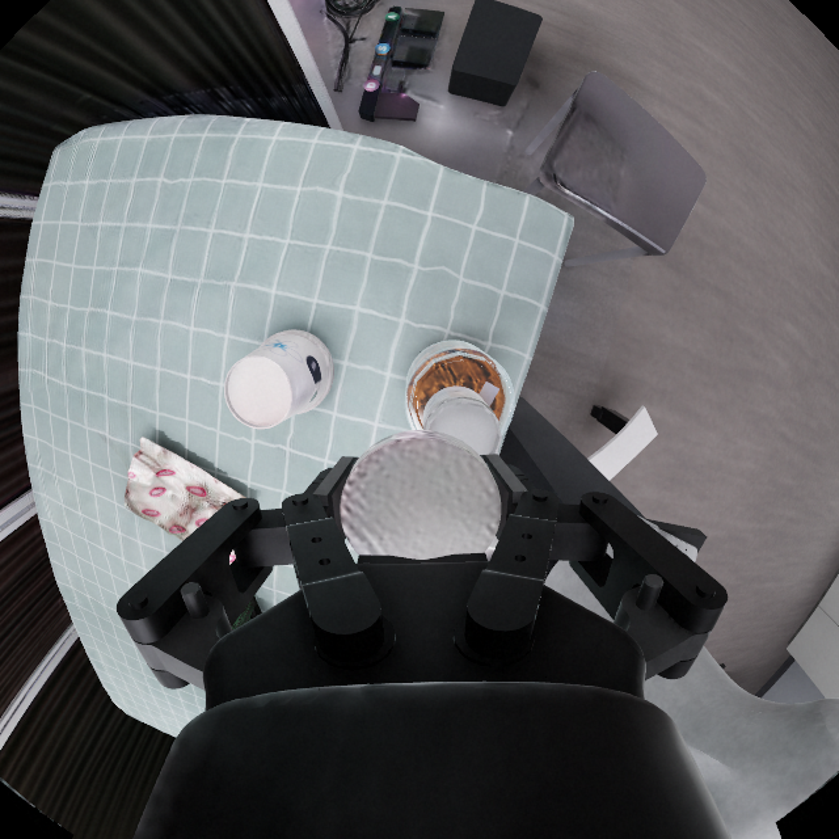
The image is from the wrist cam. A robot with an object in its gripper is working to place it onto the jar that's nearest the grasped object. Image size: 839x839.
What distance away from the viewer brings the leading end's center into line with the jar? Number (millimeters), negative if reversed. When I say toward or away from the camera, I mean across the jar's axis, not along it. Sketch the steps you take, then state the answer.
Leading end at (420, 503), jar at (463, 439)
Gap along the axis ≈ 101.1 mm
Pushed straight on, it lands at (416, 418)
Its miss has a component of 31.1 px toward the viewer
Scale that way ≈ 1.55 px/mm
Offset = 31.1 / 1.55 = 20.1 mm
Final answer: 20.1
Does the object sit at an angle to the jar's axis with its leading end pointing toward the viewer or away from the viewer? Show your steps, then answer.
If it were straight, the object would be seen about 30° from end-on
It's seen about 25° from end-on
Its back end leans 30 - 25 = 5° toward the viewer, so its leading end points away from the viewer
Final answer: Away
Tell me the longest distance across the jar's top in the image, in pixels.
78 px
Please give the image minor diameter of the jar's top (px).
71 px
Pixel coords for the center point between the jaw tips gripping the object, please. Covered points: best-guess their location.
(419, 479)
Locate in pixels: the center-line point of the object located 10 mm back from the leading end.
(420, 515)
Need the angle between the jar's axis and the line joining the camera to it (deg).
22°
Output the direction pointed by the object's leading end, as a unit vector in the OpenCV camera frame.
[-0.01, -0.22, 0.97]
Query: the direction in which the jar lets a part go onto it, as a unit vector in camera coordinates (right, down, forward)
[-0.02, -0.30, 0.95]
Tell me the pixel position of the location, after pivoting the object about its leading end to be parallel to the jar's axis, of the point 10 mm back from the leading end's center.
(421, 518)
